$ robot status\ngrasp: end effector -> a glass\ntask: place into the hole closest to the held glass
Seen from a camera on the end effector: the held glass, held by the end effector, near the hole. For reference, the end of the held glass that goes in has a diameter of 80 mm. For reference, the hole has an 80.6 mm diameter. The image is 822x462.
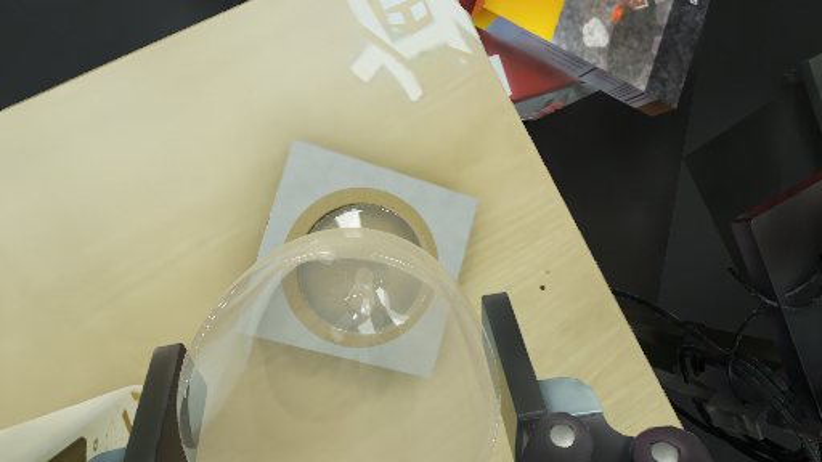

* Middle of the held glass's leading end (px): [365, 270]
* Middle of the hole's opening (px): [362, 267]
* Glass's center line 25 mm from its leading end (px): [364, 277]
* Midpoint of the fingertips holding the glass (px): [338, 312]
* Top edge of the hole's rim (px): [362, 202]
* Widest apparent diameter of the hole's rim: 130 px
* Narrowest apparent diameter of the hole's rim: 127 px
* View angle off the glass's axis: 9°
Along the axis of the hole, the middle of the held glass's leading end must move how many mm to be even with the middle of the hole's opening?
Unclear when looking along the axis: probably 5 to 42 mm. A side view would help.
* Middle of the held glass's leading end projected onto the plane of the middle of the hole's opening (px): [361, 269]
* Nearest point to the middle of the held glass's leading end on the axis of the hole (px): [366, 267]
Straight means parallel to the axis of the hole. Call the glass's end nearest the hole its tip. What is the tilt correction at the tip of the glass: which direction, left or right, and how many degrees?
Left, 13°
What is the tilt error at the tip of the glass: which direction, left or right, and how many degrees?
Right, 13°
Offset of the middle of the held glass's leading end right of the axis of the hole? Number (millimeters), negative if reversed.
0
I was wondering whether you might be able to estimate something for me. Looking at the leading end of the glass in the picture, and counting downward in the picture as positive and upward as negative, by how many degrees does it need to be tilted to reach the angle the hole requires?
+7°
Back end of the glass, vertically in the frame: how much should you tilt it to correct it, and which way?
7°, up
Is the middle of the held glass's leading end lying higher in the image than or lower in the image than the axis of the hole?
Lower
